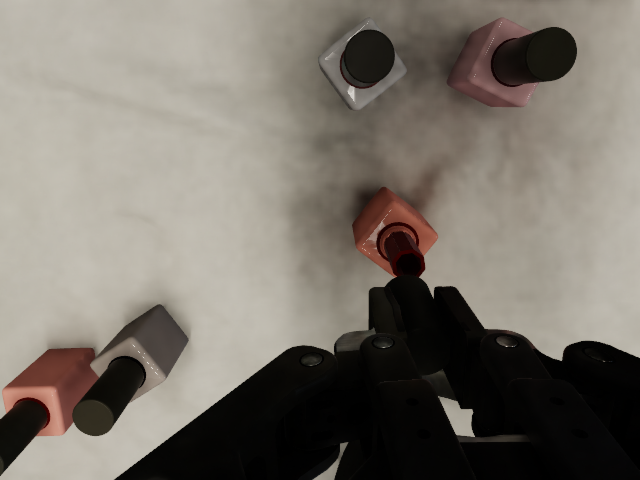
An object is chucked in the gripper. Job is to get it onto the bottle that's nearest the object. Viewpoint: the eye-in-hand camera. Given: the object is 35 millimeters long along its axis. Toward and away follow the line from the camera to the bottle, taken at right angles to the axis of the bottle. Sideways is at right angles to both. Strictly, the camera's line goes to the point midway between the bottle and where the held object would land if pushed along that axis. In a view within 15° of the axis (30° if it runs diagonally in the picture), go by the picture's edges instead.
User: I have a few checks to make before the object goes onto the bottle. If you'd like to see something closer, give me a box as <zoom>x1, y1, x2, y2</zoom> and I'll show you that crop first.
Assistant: <zoom>310, 220, 500, 410</zoom>
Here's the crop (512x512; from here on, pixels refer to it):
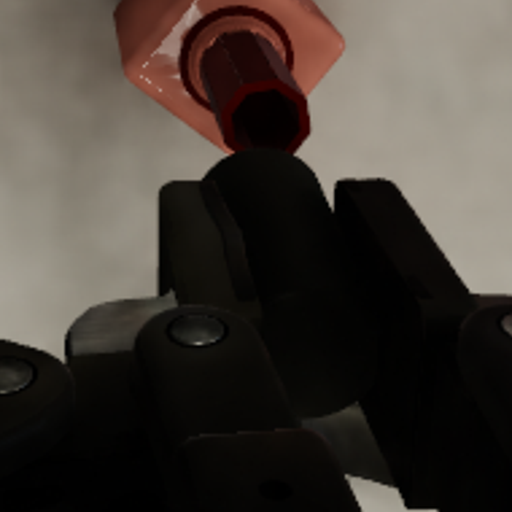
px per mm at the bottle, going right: 7.3
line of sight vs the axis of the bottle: 19°
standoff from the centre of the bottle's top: 12.4 mm
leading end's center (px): (257, 204)
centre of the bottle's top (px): (266, 122)
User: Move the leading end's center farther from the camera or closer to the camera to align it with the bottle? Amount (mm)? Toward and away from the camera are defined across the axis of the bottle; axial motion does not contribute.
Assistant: closer, 5.6 mm
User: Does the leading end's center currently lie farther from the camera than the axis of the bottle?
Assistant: yes
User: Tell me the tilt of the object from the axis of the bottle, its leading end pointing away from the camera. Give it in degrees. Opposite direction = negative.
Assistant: -7
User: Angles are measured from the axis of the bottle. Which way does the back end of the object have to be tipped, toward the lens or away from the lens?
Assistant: Toward the lens
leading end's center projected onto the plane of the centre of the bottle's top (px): (245, 173)
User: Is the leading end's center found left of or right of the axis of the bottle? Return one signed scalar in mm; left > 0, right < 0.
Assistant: 5.4
